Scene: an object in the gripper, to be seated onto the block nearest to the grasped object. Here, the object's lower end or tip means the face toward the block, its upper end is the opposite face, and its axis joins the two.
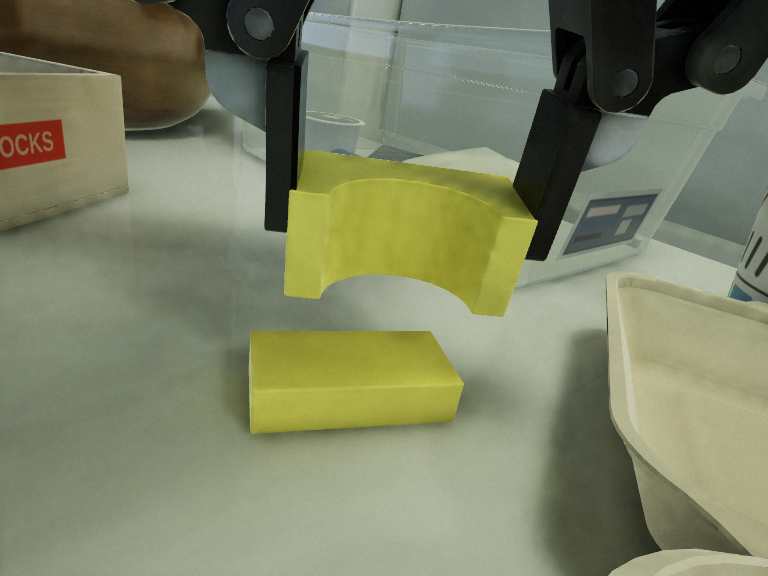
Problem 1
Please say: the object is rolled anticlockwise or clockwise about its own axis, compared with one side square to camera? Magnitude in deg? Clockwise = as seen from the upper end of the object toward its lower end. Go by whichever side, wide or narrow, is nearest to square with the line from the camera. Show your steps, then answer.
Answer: Across its lower end, its midline runs from [290, 266] to [492, 288]
Square to the camera, that would run from [293, 258] to [494, 297]
So it's rolled about 9° anticlockwise
So: anticlockwise, 9 deg

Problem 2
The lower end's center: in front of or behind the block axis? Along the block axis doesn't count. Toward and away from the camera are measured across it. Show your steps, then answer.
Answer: Lower end at [393, 277], block at [355, 356]
Gap along the axis ≈ 23.7 mm
Pushed straight on, it lands at [380, 346]
Its miss has a component of 14.0 px away from the viewer
Scale that way ≈ 1.83 px/mm
Offset = 14.0 / 1.83 = 7.7 mm
So: behind

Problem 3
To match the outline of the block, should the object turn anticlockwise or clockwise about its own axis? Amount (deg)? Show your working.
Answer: Across its lower end, its midline runs from [290, 266] to [492, 288]
Matched to the block, that would run from [289, 278] to [486, 277]
So it's rolled about 11° clockwise
So: anticlockwise, 11 deg

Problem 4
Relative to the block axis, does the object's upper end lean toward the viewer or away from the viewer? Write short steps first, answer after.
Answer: If it were straight, the object would be seen about 66° from end-on
It's seen about 58° from end-on
Its upper end leans 66 - 58 = 8° toward the viewer, so its lower end points away from the viewer
So: toward
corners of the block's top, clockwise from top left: [249, 329], [431, 329], [466, 384], [251, 391]
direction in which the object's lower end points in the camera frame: [-0.15, 0.82, 0.55]
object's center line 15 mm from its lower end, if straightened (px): [403, 229]
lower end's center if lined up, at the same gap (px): [366, 284]
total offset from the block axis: 10.5 mm
